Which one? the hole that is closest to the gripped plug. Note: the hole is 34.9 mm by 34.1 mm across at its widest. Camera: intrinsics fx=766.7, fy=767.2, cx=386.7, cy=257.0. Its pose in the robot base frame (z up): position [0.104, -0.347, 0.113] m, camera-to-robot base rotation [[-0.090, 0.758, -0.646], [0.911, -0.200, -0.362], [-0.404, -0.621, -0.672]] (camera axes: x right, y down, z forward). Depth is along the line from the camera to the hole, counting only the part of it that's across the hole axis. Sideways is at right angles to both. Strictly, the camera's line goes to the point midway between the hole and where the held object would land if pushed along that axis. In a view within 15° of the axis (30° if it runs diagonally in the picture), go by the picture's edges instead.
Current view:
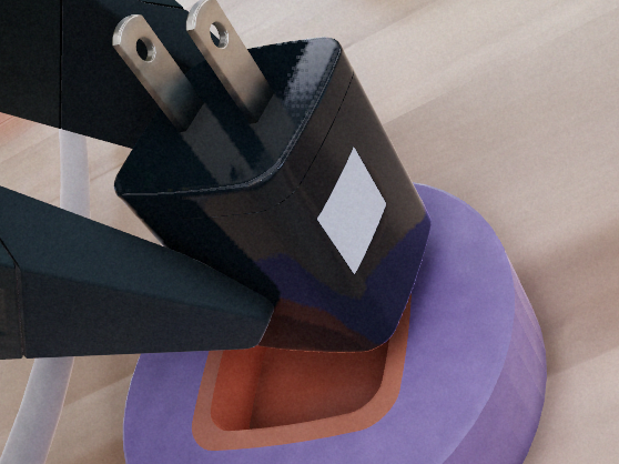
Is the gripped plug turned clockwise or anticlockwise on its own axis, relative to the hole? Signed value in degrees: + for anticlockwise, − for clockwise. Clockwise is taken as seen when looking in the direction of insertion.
-13
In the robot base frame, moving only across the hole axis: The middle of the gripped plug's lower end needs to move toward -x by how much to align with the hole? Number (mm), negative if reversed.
-7.4
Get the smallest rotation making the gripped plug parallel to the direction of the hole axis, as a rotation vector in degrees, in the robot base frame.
[1, 0, 0]
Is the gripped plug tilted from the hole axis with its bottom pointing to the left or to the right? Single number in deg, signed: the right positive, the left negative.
-1
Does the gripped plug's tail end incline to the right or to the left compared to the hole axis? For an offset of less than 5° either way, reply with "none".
none
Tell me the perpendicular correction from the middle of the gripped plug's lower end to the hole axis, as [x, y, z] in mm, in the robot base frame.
[7.4, -8.7, 0.0]
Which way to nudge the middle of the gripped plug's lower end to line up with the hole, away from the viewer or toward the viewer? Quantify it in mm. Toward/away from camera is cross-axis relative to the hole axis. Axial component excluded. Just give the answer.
toward, 0.6 mm
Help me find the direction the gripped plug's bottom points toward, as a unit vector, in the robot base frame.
[0.00, -0.02, -1.00]
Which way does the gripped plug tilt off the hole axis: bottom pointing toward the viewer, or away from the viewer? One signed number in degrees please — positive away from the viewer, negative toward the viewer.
1
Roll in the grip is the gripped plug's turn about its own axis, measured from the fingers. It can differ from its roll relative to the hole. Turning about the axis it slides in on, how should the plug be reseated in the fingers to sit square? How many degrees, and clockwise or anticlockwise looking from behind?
6 degrees anticlockwise
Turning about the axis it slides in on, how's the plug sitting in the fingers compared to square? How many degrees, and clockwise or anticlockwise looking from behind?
6 degrees clockwise
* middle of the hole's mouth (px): [303, 336]
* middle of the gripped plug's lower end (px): [340, 277]
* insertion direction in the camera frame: [0.40, 0.62, 0.67]
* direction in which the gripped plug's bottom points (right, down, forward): [0.38, 0.63, 0.68]
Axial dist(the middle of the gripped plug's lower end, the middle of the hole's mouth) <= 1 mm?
no
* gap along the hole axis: 4.9 mm
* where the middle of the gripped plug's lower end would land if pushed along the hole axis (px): [352, 294]
